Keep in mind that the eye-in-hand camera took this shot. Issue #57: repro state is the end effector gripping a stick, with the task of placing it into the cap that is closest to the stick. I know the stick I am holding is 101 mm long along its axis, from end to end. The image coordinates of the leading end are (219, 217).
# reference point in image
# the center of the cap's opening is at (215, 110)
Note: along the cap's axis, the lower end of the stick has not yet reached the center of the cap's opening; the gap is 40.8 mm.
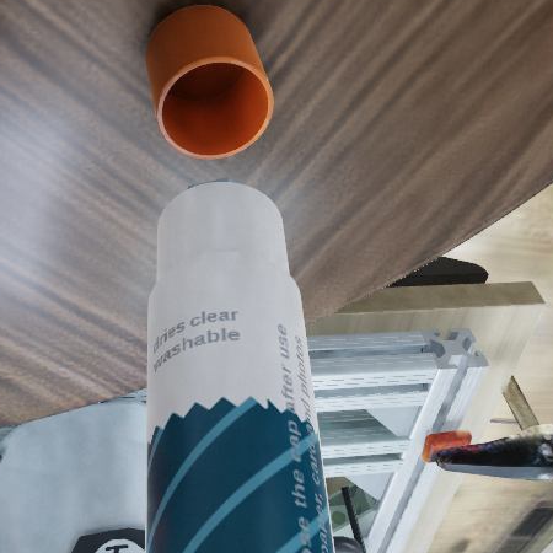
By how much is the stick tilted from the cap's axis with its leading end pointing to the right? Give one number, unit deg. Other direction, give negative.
+8
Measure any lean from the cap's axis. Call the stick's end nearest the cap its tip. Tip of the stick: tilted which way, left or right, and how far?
8° to the right
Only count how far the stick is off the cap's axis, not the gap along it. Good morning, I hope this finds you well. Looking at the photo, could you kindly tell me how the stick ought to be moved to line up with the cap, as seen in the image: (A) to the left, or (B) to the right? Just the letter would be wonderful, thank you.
B
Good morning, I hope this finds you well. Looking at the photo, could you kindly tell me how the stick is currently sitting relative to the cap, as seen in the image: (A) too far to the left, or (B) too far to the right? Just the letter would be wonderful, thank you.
A
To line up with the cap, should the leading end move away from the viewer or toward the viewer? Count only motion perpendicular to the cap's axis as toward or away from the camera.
away
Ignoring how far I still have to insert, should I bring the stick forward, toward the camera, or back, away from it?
I should bring it back.
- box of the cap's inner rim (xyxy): [161, 62, 268, 155]
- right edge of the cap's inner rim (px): (267, 95)
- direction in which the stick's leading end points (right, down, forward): [-0.05, -0.76, 0.64]
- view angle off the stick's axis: 41°
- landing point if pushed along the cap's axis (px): (187, 95)
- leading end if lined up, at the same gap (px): (251, 232)
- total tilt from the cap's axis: 8°
